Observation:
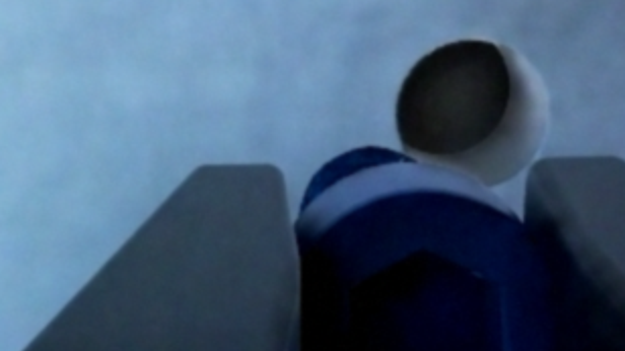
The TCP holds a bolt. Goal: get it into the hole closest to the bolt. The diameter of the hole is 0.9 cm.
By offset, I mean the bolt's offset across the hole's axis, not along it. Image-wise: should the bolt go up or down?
Up
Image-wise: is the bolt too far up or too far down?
Too far down
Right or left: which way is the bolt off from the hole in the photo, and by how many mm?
Left, 7.6 mm
